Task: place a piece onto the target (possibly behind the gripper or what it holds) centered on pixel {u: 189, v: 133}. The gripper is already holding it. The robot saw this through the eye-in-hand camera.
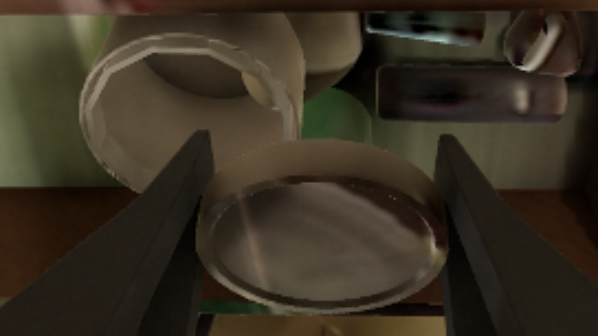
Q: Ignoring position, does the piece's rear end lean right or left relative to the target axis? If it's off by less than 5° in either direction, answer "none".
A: none

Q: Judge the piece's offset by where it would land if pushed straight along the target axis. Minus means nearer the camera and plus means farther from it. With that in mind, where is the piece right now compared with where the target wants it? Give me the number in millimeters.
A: +7.5 mm

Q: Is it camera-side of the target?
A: No.

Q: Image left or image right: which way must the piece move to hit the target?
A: Image left

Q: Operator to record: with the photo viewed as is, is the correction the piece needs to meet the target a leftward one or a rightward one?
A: Leftward

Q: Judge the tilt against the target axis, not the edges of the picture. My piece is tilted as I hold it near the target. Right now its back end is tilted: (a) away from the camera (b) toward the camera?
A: a

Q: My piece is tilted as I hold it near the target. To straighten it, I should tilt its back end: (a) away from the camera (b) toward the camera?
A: b

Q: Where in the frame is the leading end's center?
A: x=322, y=217

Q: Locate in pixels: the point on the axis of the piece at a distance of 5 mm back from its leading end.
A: x=321, y=236

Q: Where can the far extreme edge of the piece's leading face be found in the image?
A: x=305, y=279

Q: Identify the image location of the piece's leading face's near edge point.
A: x=342, y=139

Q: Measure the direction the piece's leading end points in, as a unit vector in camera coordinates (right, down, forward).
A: [0.04, -0.73, 0.68]

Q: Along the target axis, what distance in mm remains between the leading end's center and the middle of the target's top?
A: 13.6 mm

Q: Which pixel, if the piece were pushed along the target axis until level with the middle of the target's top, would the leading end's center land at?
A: x=322, y=175

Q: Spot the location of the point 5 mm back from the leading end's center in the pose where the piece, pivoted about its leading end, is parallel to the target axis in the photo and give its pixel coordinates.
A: x=321, y=234
